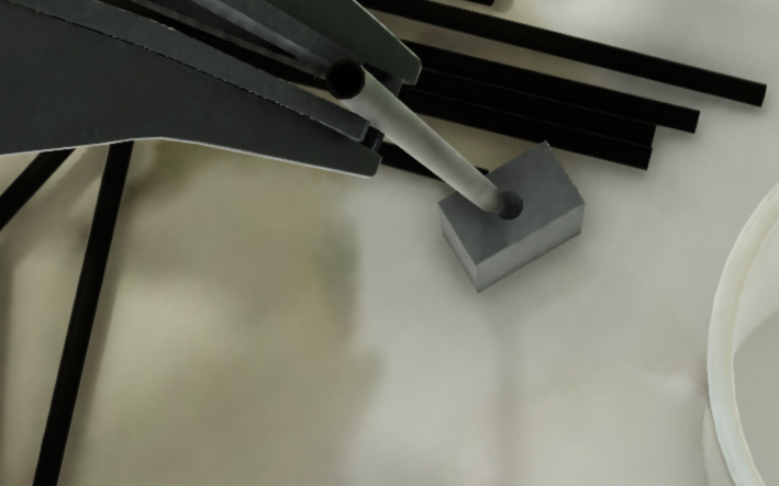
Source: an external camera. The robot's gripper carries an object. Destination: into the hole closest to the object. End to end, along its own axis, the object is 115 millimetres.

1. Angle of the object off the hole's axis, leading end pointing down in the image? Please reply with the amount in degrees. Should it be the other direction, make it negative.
-7.8
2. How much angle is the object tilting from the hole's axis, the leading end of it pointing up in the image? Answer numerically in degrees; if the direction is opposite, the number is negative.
7.8
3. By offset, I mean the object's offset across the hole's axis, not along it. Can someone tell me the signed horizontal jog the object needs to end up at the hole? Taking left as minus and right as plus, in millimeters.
+3 mm
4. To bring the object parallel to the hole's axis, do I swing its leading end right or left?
left
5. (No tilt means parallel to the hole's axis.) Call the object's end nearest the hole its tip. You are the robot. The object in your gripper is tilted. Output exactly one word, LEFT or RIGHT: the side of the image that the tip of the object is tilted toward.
RIGHT
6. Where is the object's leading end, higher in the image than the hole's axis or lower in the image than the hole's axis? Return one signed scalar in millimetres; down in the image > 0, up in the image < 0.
-1
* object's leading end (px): (490, 199)
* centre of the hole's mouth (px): (508, 205)
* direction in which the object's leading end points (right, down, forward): [0.18, 0.12, 0.98]
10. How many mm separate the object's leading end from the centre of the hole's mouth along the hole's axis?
Unclear when looking along the axis: probably 0 to 17 mm. A side view would settle it.
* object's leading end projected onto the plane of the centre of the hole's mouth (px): (490, 202)
